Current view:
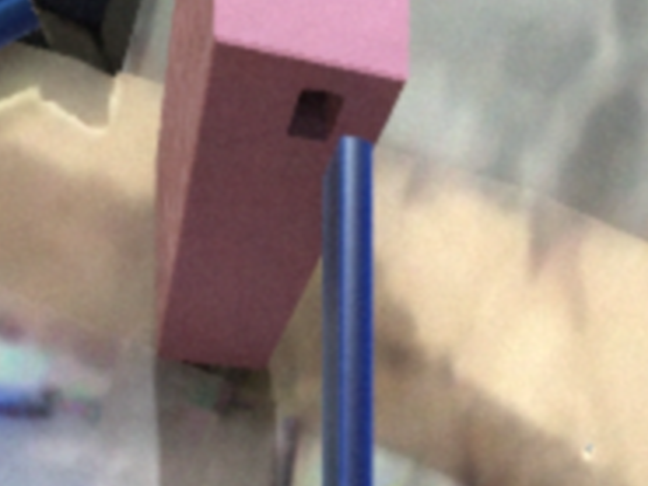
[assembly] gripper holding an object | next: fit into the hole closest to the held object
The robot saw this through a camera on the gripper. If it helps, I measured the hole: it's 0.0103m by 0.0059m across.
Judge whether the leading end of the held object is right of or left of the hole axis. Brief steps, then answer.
Leading end at (347, 159), hole at (315, 115)
Gap along the axis ≈ 6.8 mm
Pushed straight in, it lands at (347, 107)
Its miss has a component of 32.4 px right
Scale that way ≈ 7.59 px/mm
Offset = 32.4 / 7.59 = 4.3 mm
Final answer: Right

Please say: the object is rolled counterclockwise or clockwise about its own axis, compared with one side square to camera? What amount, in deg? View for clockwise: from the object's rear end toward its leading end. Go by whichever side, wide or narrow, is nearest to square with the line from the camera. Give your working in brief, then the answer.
Across its leading end, its midline runs from (331, 155) to (363, 163)
Square to the camera, that would run from (330, 159) to (364, 160)
So it's rolled about 18° clockwise
Final answer: Clockwise, 18°

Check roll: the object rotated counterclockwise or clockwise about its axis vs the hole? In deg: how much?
Clockwise, 3°

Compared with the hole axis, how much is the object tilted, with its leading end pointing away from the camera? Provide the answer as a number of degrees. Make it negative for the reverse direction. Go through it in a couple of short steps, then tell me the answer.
If it were straight, the object would be seen about 59° from end-on
It's seen about 53° from end-on
Its rear end leans 59 - 53 = 6° towards the camera, so its leading end points away from the camera
Final answer: 6
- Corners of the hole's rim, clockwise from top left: (302, 86), (346, 95), (327, 142), (285, 135)
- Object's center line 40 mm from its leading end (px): (347, 455)
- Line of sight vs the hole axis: 57°
